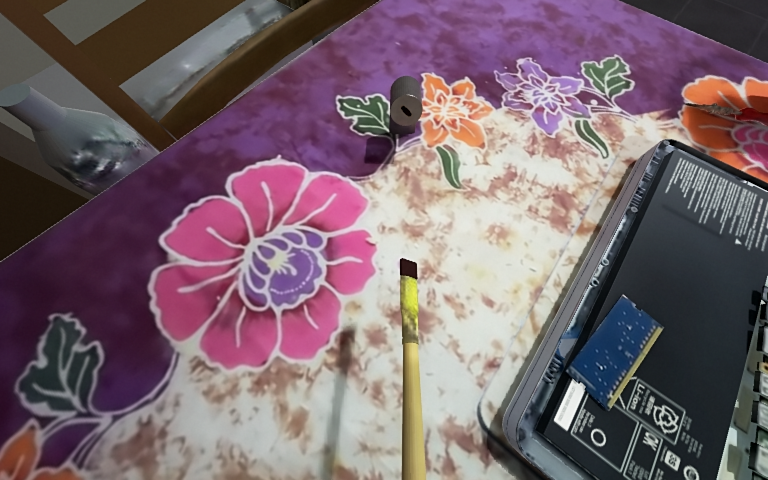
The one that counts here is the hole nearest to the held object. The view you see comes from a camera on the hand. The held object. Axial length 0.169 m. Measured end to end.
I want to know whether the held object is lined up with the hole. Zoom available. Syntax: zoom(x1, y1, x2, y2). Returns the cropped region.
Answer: zoom(200, 50, 520, 370)
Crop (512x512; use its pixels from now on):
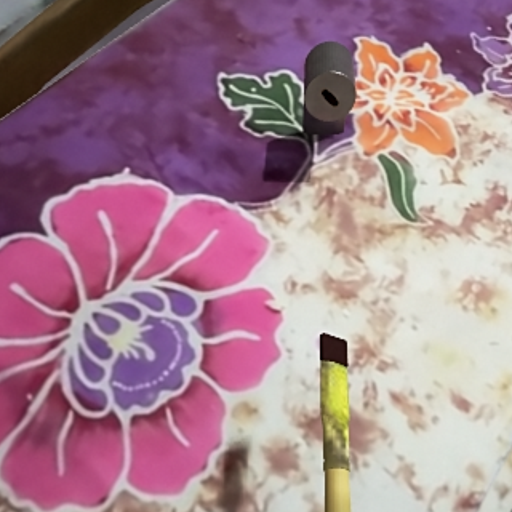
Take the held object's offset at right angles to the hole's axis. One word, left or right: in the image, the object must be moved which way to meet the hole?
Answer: right
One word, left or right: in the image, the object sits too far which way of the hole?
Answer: left
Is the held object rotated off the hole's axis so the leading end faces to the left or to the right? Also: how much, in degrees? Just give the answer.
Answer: 0 deg
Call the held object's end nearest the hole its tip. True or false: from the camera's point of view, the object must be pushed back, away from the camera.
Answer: True
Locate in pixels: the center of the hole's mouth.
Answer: (330, 98)
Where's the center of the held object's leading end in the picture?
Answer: (333, 336)
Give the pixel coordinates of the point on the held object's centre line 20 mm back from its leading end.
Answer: (334, 396)
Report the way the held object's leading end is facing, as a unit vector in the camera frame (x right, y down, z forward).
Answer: [0.03, -0.83, 0.55]
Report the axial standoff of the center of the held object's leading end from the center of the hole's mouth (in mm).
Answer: 138.9
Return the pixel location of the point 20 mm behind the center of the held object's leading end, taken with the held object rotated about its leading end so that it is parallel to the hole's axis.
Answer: (335, 396)
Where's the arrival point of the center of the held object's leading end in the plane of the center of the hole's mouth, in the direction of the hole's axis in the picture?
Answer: (325, 92)
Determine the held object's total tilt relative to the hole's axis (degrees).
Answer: 0
